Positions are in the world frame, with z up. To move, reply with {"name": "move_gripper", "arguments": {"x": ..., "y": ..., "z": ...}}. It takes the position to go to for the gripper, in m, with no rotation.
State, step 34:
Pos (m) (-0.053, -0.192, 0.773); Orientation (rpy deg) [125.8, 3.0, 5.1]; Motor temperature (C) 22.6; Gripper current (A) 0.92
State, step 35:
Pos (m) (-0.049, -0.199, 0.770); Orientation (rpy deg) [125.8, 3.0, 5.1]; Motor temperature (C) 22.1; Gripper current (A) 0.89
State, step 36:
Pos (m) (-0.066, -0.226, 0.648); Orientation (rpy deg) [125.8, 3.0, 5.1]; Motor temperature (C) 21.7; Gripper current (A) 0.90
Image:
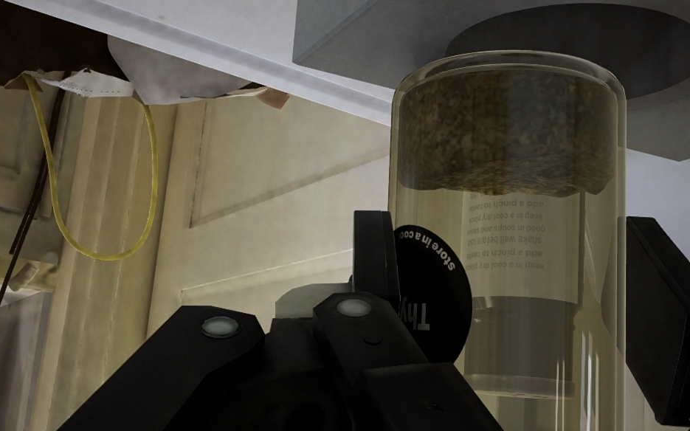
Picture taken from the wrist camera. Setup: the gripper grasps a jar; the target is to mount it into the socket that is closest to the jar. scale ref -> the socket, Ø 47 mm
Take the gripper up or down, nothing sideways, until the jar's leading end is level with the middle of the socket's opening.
{"name": "move_gripper", "arguments": {"x": -0.066, "y": -0.226, "z": 0.645}}
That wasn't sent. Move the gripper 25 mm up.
{"name": "move_gripper", "arguments": {"x": -0.066, "y": -0.226, "z": 0.673}}
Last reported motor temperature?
21.7 C
